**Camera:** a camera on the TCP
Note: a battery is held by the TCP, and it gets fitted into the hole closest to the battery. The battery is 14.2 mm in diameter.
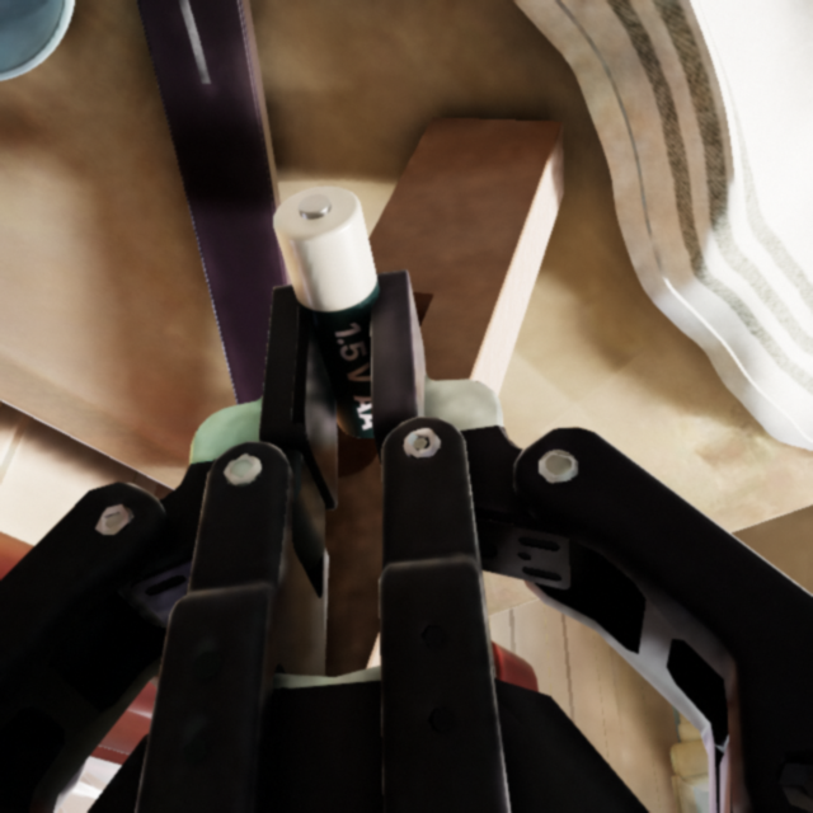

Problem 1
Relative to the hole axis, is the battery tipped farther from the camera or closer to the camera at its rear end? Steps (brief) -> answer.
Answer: If it were straight, the battery would be seen about 41° from end-on
It's seen about 43° from end-on
Its rear end leans 43 - 41 = 2° farther from the camera, so its leading end points closer to the camera
Answer: farther

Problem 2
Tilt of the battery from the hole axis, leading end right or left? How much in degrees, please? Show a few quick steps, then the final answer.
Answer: Leading end at (371, 415)
50 mm back along its center line: (314, 204)
If it were straight, that would be at (312, 211)
The difference has a component of 3.9 px right
At about 6.42 px/mm, that's 3.9 / 6.42 = 0.6 mm
Its rear end leans asin(0.6 / 50) = 1° that way, so its leading end points left
Answer: left, 1°

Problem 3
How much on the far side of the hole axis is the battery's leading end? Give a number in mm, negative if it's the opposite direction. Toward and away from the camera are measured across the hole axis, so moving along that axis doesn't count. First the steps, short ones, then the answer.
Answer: Leading end at (371, 415), hole at (342, 445)
Gap along the axis ≈ 2.8 mm
Pushed straight in, it lands at (374, 423)
Its miss has a component of 10.8 px farther from the camera
Scale that way ≈ 3.77 px/mm
Offset = 10.8 / 3.77 = 2.9 mm
Answer: 2.9

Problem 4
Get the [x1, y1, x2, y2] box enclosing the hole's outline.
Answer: [304, 415, 380, 477]

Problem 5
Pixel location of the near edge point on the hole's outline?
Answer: (351, 474)

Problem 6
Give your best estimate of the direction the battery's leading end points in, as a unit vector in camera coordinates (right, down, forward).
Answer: [0.15, 0.67, 0.73]

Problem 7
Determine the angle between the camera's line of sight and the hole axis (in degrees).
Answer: 40°

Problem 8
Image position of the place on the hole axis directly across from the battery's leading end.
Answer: (339, 437)
